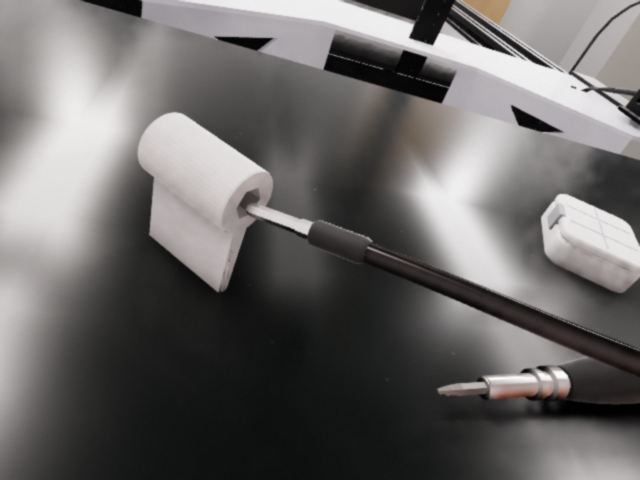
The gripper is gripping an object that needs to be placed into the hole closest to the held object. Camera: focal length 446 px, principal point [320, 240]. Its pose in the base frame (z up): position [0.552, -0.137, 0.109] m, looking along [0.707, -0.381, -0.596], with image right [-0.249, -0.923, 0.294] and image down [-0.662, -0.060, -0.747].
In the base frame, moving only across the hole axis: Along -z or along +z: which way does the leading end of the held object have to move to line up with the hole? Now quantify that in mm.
-z, 0.9 mm
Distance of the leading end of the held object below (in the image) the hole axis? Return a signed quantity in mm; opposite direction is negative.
1.1
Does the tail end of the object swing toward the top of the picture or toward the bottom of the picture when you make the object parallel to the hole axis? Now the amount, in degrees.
down, 13.4°
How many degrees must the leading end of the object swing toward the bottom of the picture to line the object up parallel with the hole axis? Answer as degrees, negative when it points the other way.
-13.4
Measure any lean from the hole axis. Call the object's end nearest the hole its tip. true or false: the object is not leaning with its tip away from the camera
false
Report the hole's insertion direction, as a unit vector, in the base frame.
[0.78, 0.63, 0.00]
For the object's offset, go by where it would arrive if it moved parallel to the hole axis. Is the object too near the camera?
Yes
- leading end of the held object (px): [248, 208]
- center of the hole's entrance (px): [248, 203]
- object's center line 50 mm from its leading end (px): [422, 273]
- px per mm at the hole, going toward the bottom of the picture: 3.5
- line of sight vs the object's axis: 58.8°
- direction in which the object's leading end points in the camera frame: [-0.87, -0.33, 0.36]
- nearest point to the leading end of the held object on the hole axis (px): [254, 207]
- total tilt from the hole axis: 14.1°
